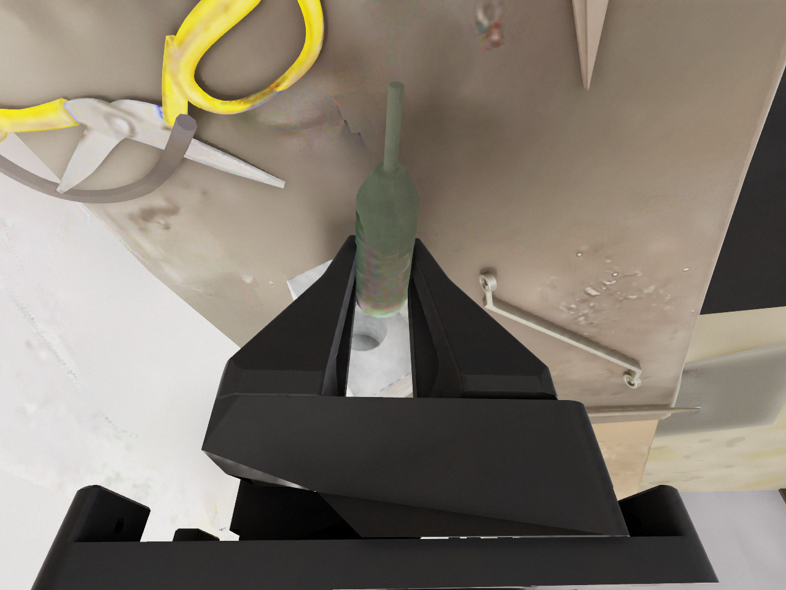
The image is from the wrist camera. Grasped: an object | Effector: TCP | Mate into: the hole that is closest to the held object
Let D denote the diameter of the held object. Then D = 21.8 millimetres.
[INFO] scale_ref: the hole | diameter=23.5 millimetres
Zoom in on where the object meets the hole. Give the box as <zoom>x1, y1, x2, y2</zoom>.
<zoom>220, 120, 540, 440</zoom>
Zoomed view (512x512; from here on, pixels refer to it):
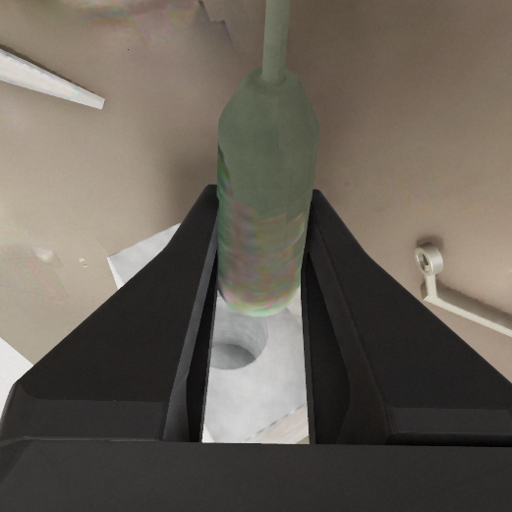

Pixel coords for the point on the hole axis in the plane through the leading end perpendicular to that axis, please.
(228, 293)

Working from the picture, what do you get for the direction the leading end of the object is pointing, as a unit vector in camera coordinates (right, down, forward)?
[-0.07, 0.65, 0.76]

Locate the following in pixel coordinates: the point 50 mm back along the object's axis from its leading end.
(269, 123)

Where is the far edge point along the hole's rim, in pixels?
(230, 295)

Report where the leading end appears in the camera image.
(257, 286)

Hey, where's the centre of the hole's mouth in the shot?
(228, 331)

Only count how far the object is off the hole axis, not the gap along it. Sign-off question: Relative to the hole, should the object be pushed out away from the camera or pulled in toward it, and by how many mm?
In toward the camera, 2.4 mm

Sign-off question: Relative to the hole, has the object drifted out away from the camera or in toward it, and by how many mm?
Out away from the camera, 2.4 mm

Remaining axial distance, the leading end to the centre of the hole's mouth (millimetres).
25.4 mm

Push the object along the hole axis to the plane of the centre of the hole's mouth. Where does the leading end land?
(253, 325)

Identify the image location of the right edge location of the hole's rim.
(268, 333)

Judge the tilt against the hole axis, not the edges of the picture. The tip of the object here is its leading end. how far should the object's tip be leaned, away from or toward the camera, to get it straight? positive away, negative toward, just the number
+13°

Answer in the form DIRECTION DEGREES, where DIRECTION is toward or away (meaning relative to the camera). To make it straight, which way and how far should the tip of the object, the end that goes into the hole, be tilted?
away 13

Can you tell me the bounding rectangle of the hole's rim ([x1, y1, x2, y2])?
[187, 295, 268, 370]
